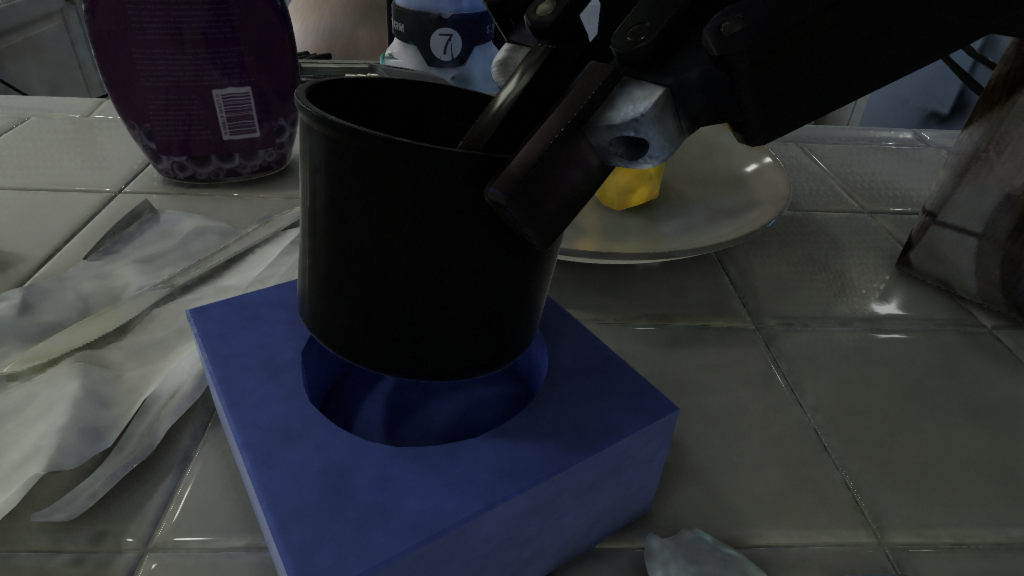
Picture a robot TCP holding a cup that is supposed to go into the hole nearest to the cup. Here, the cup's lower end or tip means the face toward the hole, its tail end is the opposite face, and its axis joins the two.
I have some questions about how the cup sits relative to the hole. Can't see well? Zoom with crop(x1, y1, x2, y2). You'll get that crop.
crop(100, 0, 670, 570)
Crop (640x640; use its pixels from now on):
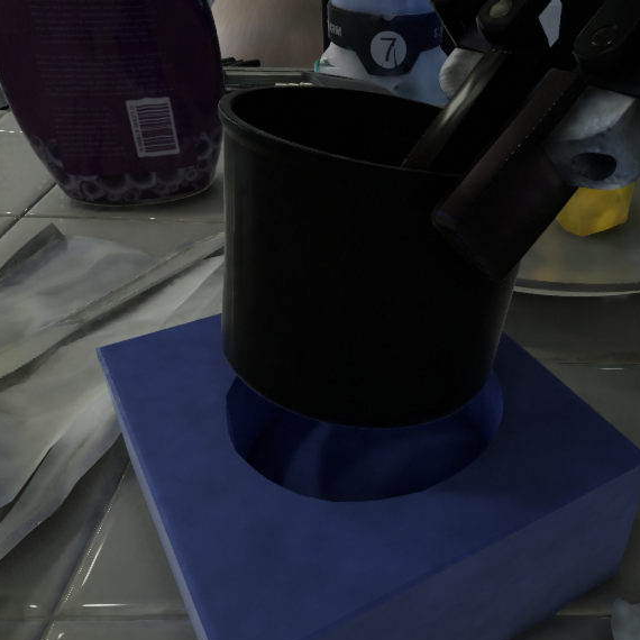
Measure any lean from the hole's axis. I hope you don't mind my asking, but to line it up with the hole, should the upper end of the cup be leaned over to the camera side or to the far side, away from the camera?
Camera side
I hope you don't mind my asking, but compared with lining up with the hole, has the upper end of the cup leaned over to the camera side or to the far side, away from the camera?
Far side
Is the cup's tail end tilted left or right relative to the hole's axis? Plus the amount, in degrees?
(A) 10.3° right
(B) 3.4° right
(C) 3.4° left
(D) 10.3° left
A
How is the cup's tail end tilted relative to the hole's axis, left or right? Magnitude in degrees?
10.3° right
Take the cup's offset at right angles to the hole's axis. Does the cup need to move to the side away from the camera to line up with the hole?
No
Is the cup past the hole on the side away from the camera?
Yes
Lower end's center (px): x=356, y=357
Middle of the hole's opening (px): x=365, y=394
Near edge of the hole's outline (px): x=371, y=502
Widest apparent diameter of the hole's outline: 277 px
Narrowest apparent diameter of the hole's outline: 184 px
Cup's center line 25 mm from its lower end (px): x=370, y=272
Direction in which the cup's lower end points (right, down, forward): [-0.21, 0.88, 0.44]
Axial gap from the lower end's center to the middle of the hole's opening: 8.9 mm
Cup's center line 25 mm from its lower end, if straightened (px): x=352, y=277
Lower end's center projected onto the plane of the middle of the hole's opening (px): x=357, y=382
